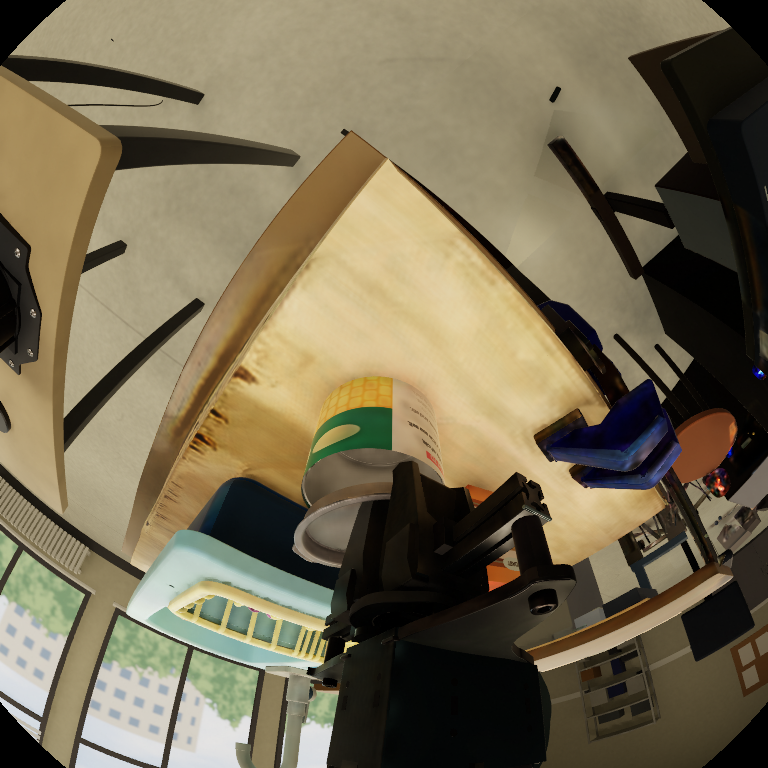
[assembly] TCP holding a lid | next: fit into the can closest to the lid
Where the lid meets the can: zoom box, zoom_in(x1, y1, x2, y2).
zoom_in(220, 360, 500, 640)
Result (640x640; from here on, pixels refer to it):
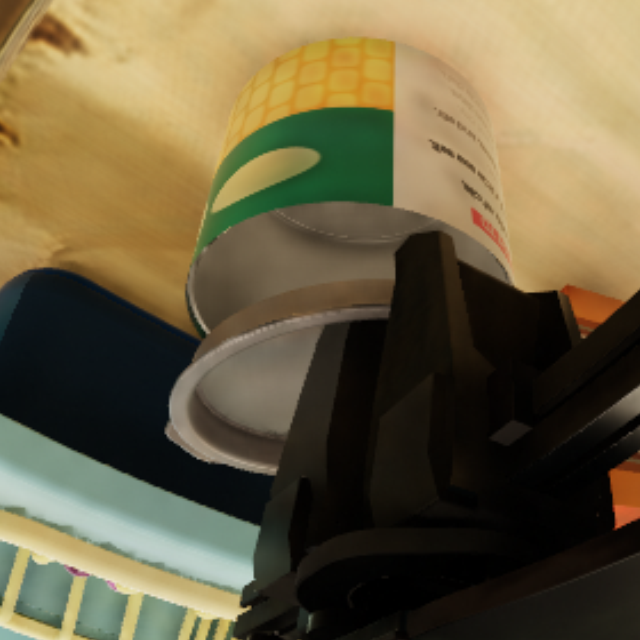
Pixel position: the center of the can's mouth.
[350, 311]
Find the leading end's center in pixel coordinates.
[345, 367]
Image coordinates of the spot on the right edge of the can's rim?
[508, 317]
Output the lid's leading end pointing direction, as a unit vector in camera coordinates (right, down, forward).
[-0.17, -0.60, 0.78]
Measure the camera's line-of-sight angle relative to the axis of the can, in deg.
53
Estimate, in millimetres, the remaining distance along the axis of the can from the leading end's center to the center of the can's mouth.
13 mm
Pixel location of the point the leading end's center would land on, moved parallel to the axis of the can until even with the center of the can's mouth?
[348, 314]
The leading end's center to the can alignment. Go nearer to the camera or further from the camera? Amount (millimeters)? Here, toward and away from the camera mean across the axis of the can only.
1 mm nearer
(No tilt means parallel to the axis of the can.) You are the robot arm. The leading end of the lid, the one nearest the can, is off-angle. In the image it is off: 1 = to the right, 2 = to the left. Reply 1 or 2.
2
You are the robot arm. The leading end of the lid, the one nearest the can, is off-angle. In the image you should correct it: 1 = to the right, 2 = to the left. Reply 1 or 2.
1
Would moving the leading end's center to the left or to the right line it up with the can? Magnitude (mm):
0 mm
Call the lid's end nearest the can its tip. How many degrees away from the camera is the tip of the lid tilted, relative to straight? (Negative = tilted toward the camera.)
-3°
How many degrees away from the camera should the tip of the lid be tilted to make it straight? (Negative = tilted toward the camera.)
3°
